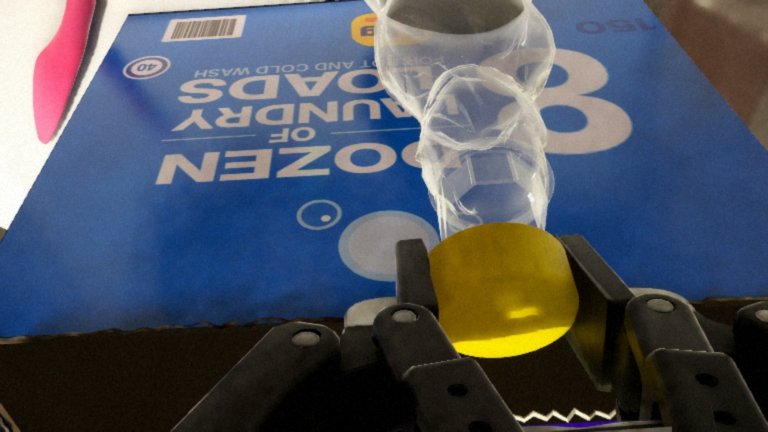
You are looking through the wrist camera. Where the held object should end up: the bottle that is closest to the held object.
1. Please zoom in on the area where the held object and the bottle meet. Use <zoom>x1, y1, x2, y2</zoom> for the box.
<zoom>290, 90, 570, 370</zoom>
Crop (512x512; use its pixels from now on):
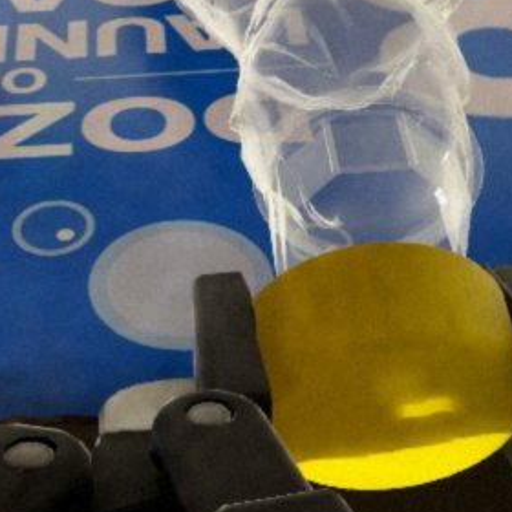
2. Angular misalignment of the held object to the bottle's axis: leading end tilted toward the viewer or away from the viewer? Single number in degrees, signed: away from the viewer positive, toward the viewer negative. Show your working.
Leading end at [371, 326]
10 mm back along its center line: [384, 388]
If it were straight, that would be at [383, 382]
The difference has a component of 6.4 px away from the viewer
At about 5.22 px/mm, that's 6.4 / 5.22 = 1.2 mm
Its rear end leans asin(1.2 / 10) = 7° that way, so its leading end points toward the viewer
=> -7
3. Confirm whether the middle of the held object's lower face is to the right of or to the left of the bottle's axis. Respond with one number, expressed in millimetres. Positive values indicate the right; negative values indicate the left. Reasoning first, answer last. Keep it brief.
Leading end at [371, 326], bottle at [372, 240]
Gap along the axis ≈ 20.6 mm
Pushed straight on, it lands at [350, 225]
Its miss has a component of 18.5 px to the left
Scale that way ≈ 6.92 px/mm
Offset = 18.5 / 6.92 = 2.7 mm
=> -2.7
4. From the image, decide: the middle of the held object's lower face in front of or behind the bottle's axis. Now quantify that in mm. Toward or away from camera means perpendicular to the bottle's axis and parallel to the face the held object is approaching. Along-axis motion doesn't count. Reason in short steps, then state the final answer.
Leading end at [371, 326], bottle at [372, 240]
Gap along the axis ≈ 20.6 mm
Pushed straight on, it lands at [350, 225]
Its miss has a component of 19.3 px toward the viewer
Scale that way ≈ 5.08 px/mm
Offset = 19.3 / 5.08 = 3.8 mm
=> In front, 3.8 mm
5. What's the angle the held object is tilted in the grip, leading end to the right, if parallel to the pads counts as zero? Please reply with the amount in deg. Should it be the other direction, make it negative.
-1
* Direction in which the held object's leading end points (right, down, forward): [-0.06, -0.74, 0.67]
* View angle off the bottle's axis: 43°
